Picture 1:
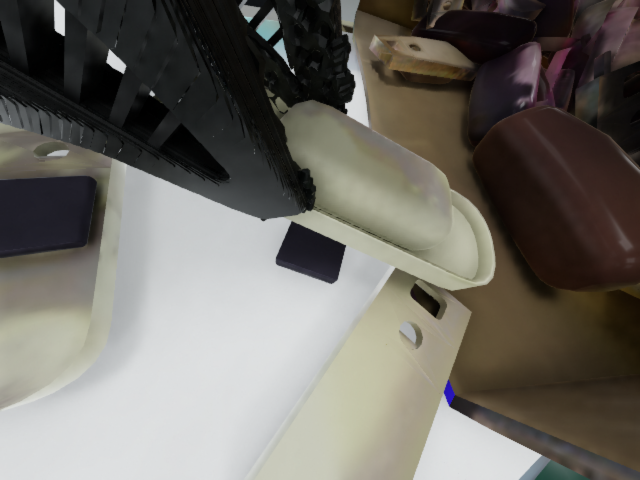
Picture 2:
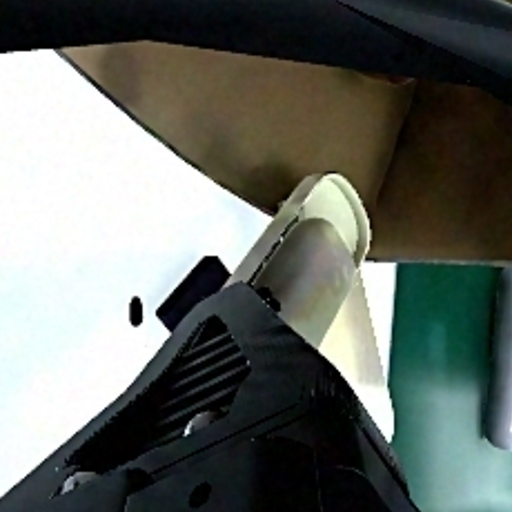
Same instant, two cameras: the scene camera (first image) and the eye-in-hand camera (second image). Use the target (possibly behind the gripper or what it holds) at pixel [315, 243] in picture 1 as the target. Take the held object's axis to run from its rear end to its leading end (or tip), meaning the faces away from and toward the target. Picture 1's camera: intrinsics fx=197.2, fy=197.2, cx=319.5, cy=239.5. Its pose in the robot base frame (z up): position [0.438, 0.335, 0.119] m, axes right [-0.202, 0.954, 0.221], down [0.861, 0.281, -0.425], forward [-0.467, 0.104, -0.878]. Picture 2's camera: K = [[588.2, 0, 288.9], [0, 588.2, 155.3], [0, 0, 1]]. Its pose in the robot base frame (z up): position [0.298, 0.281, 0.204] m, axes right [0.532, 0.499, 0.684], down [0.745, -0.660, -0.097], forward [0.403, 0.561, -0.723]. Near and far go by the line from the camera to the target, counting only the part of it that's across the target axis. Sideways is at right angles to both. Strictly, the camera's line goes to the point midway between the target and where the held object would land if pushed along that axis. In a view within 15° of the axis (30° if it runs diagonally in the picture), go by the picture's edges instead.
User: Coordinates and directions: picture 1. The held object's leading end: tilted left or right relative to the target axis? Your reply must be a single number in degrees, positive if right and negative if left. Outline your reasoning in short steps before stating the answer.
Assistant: Leading end at (332, 187)
10 mm back along its center line: (346, 164)
If it were straight, that would be at (342, 162)
The difference has a component of 4.2 px right
At about 3.85 px/mm, that's 4.2 / 3.85 = 1.1 mm
Its rear end leans asin(1.1 / 10) = 6° that way, so its leading end points left
=> -6
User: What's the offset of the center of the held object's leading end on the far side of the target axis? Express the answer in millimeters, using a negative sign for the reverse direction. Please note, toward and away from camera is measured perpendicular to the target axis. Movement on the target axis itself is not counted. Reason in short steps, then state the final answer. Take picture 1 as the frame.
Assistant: Picture 1: leading end at (332, 187), target at (315, 243)
Picture 2: leading end at (262, 316), target at (213, 311)
Let g be the gap along the axis, d the offset away from picture 1's camera, and s the offset to the right in picture 1
s ≈ -2.8 mm
In picture 1 it looks 17.4 mm out along the axis: 0.46 g + 0.89 d + 0.03 s = 17.4
In picture 2 it looks 13.8 mm out along the axis: 0.6 g - 0.61 d + 0.52 s = 13.8
Solving: g = 29.8 mm, d = 4.3 mm
=> 4.3
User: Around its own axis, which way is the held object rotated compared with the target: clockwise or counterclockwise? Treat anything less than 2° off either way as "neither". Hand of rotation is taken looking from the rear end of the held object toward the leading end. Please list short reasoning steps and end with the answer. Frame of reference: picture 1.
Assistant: Across its leading end, its midline runs from (147, 96) to (470, 256)
Matched to the target, that would run from (146, 97) to (470, 254)
So it's rolled about 1° clockwise
=> neither
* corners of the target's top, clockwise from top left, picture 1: (295, 209), (351, 230), (338, 281), (274, 259)
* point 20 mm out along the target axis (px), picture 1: (327, 219)
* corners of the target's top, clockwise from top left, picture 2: (218, 253), (257, 307), (209, 371), (163, 315)
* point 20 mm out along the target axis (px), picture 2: (253, 317)
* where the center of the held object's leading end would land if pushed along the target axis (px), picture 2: (201, 307)
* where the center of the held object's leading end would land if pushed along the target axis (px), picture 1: (313, 232)
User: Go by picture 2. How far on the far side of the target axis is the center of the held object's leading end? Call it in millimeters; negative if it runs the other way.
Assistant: -5.1
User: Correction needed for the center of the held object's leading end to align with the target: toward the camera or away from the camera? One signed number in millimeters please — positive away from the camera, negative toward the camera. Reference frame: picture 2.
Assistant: 5.1
